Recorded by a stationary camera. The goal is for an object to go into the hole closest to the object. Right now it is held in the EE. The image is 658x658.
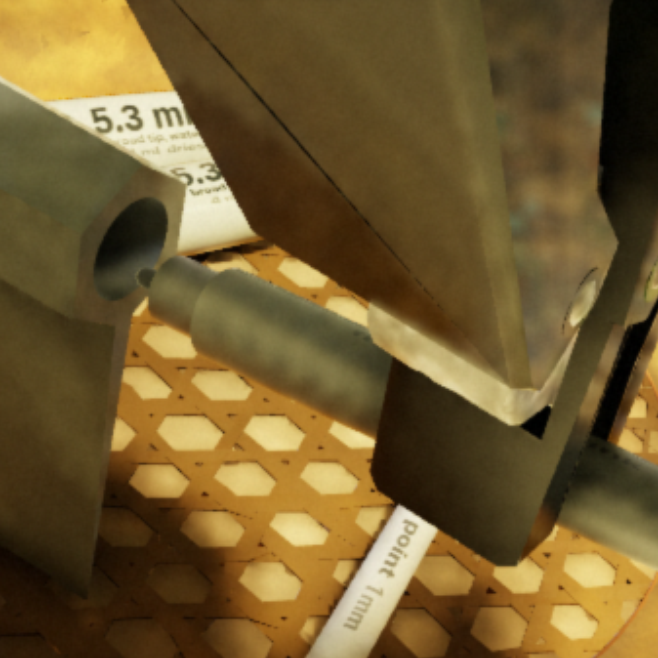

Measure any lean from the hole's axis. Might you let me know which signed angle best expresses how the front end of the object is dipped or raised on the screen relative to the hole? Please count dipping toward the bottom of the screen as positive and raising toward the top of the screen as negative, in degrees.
+3°
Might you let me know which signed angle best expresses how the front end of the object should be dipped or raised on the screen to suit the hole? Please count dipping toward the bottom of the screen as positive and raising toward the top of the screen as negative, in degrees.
-3°
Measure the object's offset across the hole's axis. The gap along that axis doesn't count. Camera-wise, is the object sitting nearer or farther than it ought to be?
farther
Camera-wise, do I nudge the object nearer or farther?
nearer
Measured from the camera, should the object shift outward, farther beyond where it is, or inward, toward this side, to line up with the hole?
Inward
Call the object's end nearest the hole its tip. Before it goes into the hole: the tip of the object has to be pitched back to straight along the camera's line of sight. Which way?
Toward the lens
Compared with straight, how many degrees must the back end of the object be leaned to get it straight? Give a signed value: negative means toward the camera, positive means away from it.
+9°
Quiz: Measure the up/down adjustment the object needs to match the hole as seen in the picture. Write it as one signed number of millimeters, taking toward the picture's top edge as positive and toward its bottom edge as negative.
+2 mm
